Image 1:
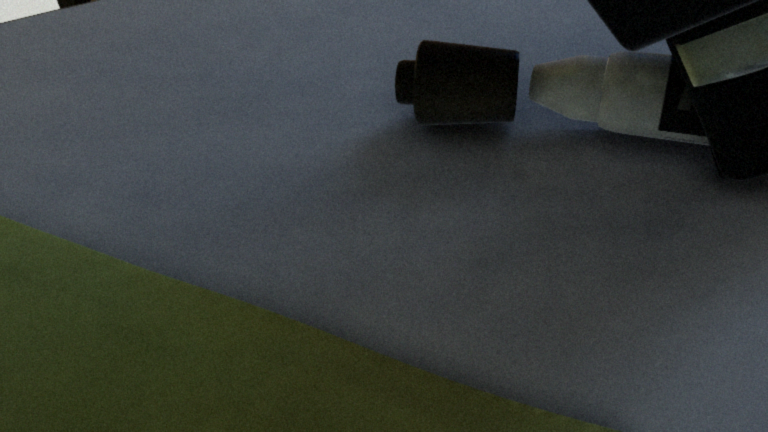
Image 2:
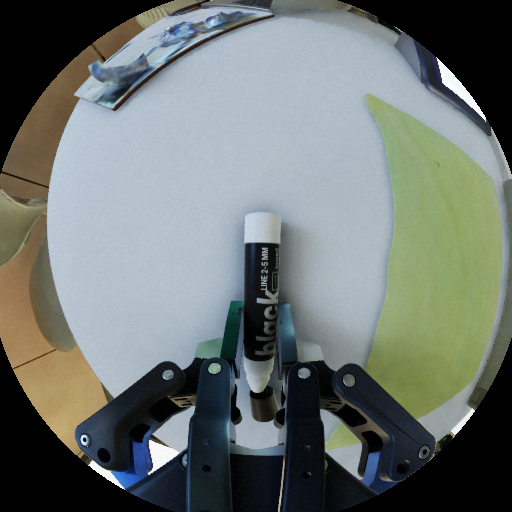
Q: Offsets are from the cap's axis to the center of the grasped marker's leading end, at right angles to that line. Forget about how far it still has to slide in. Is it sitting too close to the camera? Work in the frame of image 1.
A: No
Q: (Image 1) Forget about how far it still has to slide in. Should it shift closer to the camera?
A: Yes
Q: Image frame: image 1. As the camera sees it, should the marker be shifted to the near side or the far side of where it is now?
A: the near side
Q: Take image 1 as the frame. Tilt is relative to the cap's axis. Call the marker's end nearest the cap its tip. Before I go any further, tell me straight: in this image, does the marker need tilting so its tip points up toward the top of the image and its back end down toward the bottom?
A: No
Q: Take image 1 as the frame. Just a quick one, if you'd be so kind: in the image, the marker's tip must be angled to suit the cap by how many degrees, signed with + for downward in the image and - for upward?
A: +4°
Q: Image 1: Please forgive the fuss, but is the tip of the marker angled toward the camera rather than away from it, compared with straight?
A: No
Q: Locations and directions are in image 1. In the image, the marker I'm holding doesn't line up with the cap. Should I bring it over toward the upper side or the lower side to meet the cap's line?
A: lower
